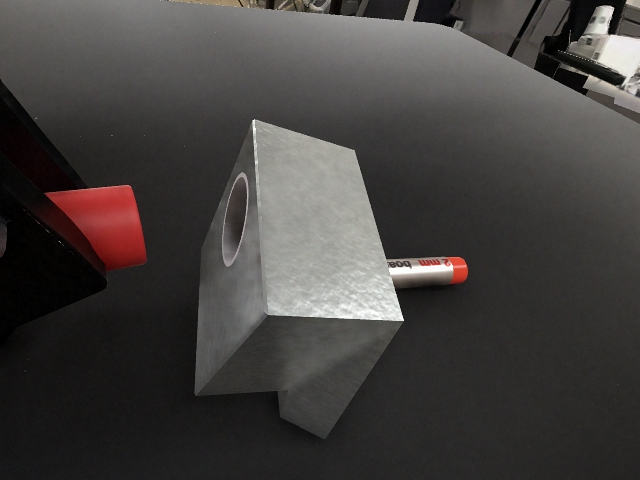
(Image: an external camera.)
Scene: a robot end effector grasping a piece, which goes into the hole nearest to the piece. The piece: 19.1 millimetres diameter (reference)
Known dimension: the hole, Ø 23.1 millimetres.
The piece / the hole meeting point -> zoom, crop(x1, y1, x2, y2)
crop(90, 90, 330, 330)
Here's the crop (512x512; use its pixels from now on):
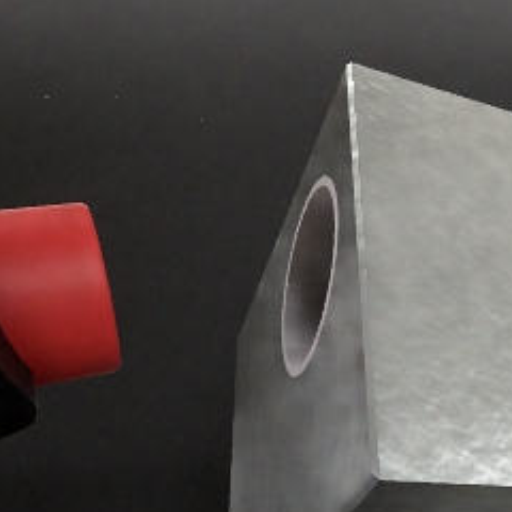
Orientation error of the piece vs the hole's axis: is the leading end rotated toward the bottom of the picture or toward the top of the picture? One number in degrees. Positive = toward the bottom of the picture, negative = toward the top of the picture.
-18
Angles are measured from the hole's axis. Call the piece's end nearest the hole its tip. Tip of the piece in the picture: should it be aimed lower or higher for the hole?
lower
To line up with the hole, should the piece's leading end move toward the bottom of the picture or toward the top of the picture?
up
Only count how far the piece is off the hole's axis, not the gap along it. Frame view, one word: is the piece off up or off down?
down
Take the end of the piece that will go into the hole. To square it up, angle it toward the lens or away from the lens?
Toward the lens
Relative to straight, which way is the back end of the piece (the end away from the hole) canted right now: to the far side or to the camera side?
Camera side
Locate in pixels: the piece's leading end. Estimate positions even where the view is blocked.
(102, 287)
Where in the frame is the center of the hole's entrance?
(307, 276)
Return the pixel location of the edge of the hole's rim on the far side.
(288, 275)
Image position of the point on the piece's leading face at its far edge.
(97, 286)
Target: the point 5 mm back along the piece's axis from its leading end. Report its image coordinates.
(52, 295)
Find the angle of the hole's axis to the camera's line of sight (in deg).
77
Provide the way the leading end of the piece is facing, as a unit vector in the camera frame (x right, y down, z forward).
[0.84, -0.18, 0.51]
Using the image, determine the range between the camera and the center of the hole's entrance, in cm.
9.6 cm
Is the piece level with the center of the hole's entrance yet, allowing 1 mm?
no
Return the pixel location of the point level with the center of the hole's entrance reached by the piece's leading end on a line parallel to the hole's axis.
(301, 316)
